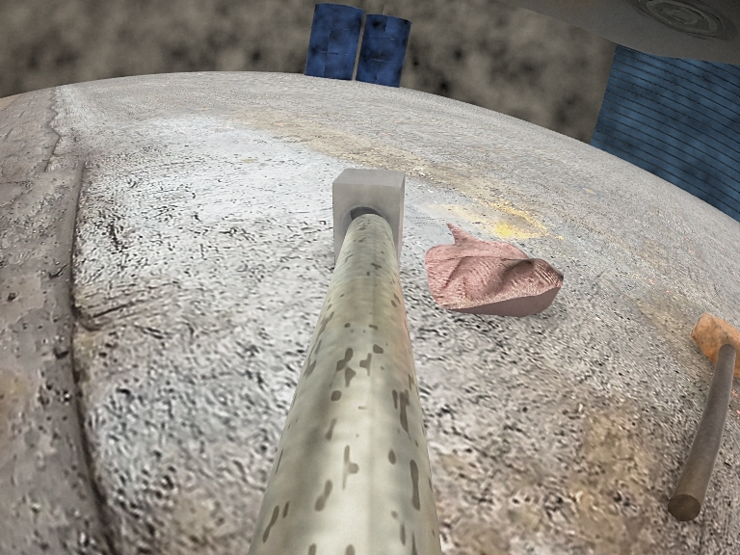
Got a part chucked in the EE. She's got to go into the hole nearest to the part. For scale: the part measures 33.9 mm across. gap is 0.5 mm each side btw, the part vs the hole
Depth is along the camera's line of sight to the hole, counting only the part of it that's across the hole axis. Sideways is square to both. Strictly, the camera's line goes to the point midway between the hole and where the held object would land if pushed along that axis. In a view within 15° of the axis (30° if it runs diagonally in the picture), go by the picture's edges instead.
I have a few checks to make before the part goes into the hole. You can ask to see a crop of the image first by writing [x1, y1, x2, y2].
[280, 200, 460, 380]
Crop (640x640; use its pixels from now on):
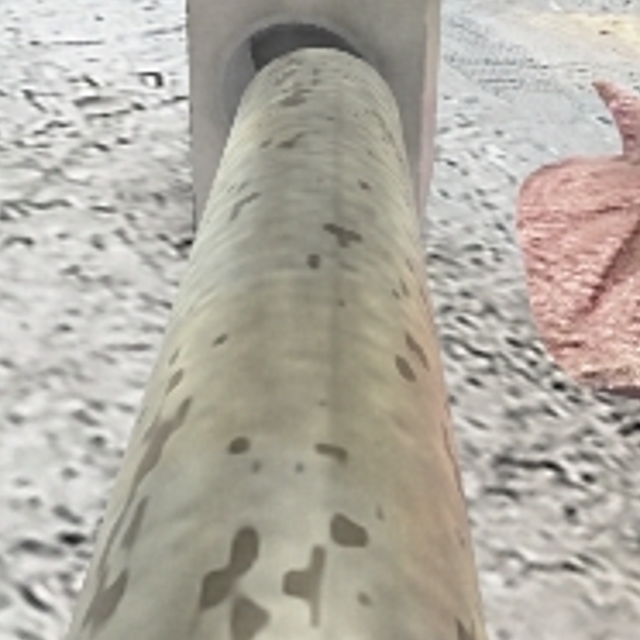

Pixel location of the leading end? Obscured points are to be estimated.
[318, 127]

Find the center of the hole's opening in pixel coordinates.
[298, 96]

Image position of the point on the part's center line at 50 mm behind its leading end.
[313, 196]

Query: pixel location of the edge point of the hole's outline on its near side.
[326, 28]

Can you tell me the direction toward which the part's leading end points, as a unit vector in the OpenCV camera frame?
[0.02, -0.34, 0.94]

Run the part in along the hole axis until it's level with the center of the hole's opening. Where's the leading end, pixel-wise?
[331, 93]

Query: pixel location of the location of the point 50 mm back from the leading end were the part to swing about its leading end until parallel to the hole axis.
[272, 243]

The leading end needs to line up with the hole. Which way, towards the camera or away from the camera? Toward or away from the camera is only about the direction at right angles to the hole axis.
away

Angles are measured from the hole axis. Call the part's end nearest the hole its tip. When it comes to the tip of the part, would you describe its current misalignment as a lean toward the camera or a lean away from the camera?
Away

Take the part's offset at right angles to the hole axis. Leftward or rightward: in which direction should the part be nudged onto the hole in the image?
Leftward

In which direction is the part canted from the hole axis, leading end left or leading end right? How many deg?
left, 3.6 deg

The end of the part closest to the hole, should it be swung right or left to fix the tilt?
It should be swung right.
